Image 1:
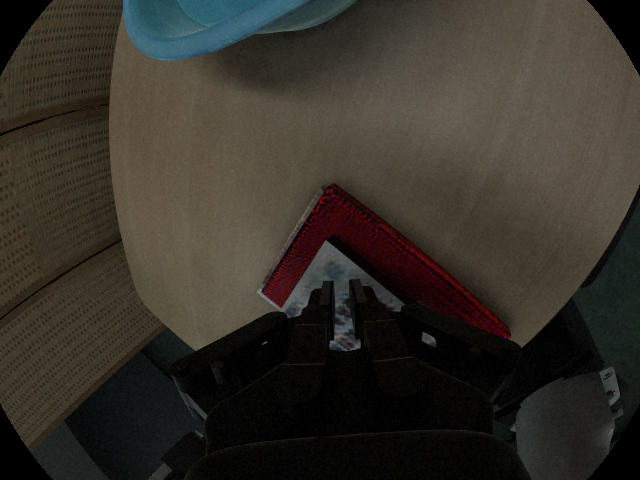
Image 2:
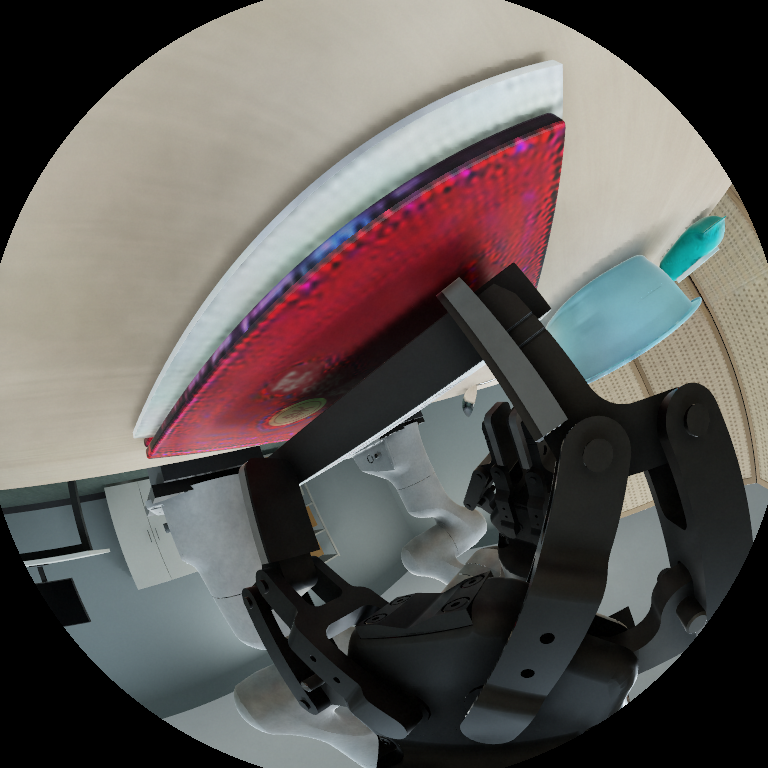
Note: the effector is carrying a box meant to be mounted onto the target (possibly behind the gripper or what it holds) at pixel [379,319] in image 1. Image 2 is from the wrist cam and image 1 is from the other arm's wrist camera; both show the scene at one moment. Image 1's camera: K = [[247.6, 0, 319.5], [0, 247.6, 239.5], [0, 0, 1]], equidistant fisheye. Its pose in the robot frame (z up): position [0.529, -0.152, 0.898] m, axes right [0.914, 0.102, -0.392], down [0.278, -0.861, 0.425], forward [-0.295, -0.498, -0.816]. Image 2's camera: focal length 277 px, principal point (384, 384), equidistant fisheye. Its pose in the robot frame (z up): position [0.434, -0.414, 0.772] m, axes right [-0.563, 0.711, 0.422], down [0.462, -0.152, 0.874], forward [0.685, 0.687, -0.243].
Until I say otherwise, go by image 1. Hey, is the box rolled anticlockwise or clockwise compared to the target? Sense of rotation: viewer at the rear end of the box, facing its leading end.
anticlockwise
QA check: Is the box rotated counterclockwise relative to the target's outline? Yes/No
Yes
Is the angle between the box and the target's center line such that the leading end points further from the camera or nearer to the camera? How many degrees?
9 degrees further
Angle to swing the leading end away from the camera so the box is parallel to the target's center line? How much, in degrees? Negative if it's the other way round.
-9
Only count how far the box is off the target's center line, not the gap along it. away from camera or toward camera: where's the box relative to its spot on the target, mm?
toward camera, 5 mm
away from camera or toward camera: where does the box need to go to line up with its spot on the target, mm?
away from camera, 5 mm
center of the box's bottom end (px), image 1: (369, 325)
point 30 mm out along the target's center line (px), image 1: (371, 342)
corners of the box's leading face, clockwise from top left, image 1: (333, 234), (466, 338), (393, 389), (284, 307)
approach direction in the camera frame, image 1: [0.39, -0.43, 0.82]
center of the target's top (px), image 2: (361, 369)
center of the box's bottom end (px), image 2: (388, 388)
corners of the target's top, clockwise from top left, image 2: (146, 460), (568, 118), (536, 304), (311, 437)
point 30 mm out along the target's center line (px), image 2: (385, 421)
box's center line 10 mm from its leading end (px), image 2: (399, 405)
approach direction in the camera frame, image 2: [-0.42, -0.87, 0.24]
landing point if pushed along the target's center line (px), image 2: (375, 361)
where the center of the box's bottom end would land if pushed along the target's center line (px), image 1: (373, 313)
